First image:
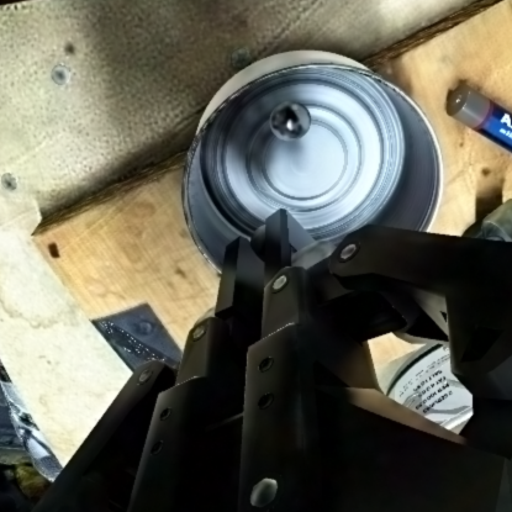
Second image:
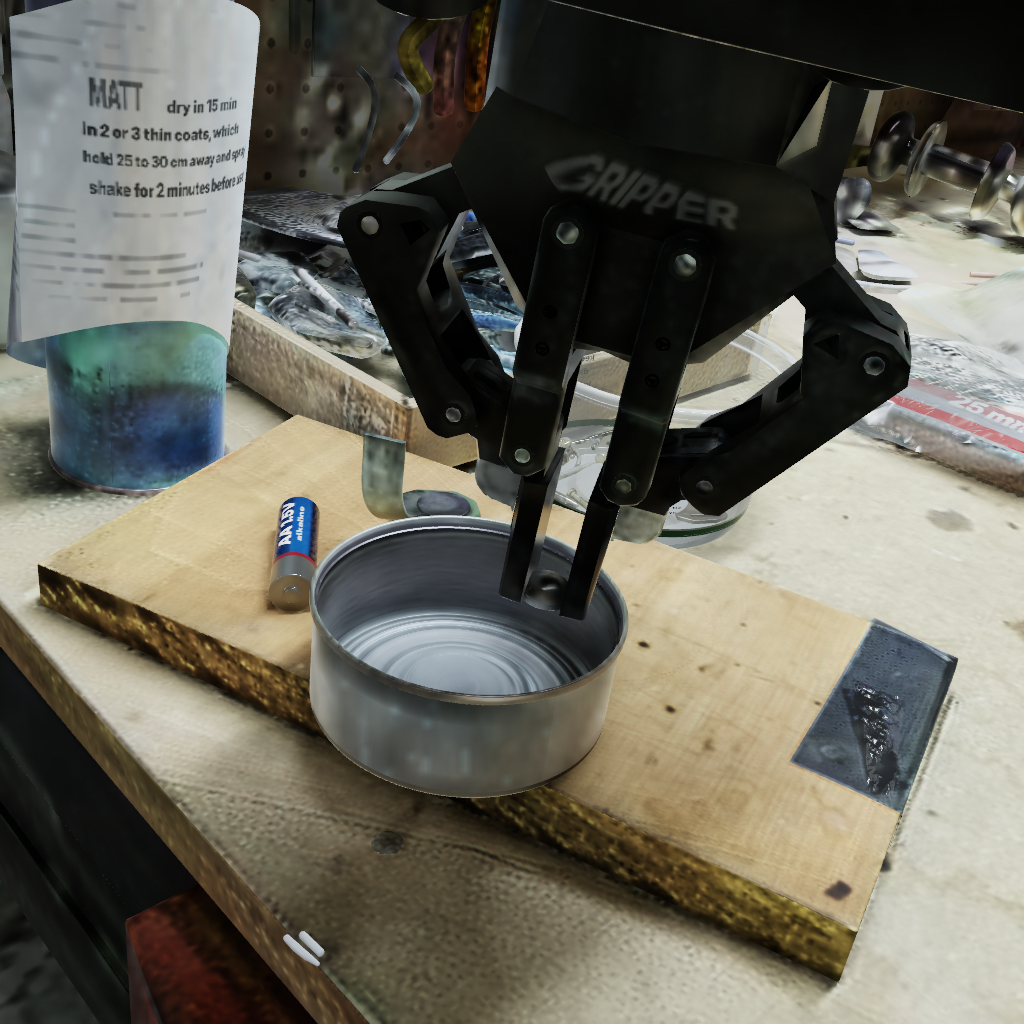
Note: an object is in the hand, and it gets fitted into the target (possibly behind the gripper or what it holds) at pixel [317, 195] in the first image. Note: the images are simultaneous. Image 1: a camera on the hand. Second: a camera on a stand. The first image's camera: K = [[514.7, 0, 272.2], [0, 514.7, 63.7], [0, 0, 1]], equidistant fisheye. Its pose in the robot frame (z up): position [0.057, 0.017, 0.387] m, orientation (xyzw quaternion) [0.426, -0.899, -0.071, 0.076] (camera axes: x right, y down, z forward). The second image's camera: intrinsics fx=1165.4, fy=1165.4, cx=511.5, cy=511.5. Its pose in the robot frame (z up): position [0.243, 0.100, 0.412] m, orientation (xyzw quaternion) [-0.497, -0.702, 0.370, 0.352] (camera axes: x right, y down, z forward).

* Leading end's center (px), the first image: [273, 242]
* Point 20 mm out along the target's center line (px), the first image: [328, 225]
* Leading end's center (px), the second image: [544, 594]
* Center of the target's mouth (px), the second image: [470, 597]
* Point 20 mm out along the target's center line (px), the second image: [479, 533]
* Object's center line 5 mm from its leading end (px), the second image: [548, 579]
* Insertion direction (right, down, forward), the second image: [-0.13, 0.87, 0.48]
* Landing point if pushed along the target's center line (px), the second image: [541, 613]
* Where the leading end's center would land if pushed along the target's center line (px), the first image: [271, 233]
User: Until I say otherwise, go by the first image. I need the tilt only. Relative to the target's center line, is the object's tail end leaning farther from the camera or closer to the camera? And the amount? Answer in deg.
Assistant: 0 degrees
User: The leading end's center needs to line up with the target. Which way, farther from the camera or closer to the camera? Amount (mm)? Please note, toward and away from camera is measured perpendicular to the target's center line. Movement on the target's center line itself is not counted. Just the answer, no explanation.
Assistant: Closer, 9.5 mm
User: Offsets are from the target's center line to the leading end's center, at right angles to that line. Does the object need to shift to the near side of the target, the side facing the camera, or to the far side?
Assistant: near
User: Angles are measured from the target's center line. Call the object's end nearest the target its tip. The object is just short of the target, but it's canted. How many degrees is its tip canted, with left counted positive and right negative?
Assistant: -5°
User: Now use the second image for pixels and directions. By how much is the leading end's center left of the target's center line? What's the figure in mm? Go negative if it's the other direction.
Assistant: -19.5
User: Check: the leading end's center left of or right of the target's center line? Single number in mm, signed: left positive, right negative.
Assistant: -19.5
